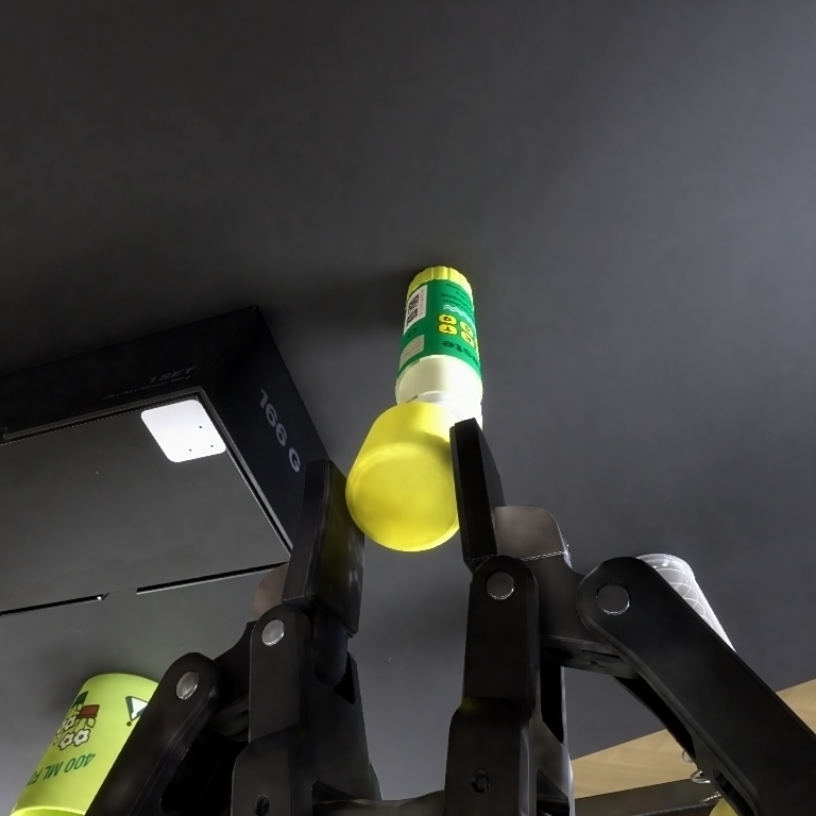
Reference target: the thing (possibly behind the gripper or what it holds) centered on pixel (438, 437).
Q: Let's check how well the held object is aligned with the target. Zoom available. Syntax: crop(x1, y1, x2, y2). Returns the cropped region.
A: crop(270, 370, 510, 610)
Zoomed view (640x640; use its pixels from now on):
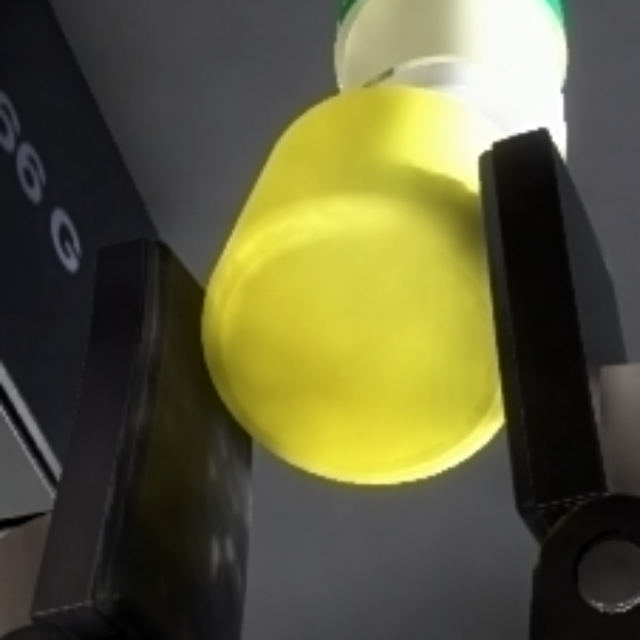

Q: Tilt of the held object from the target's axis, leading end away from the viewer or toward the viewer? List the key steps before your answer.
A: Leading end at (396, 216)
20 mm back along its center line: (372, 303)
If it were straight, that would be at (389, 341)
The difference has a component of 33.4 px toward the viewer
At about 7.67 px/mm, that's 33.4 / 7.67 = 4.4 mm
Its back end leans asin(4.4 / 20) = 13° that way, so its leading end points away from the viewer
Final answer: Away

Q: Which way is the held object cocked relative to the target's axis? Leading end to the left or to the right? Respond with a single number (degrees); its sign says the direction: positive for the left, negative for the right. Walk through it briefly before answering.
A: Leading end at (396, 216)
20 mm back along its center line: (372, 303)
If it were straight, that would be at (389, 341)
The difference has a component of 17.7 px to the left
At about 10.22 px/mm, that's 17.7 / 10.22 = 1.7 mm
Its back end leans asin(1.7 / 20) = 5° that way, so its leading end points to the right
Final answer: -5
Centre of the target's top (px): (449, 179)
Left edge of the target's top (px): (339, 175)
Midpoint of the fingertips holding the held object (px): (358, 254)
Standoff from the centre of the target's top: 7.0 mm
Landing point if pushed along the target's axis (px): (398, 178)
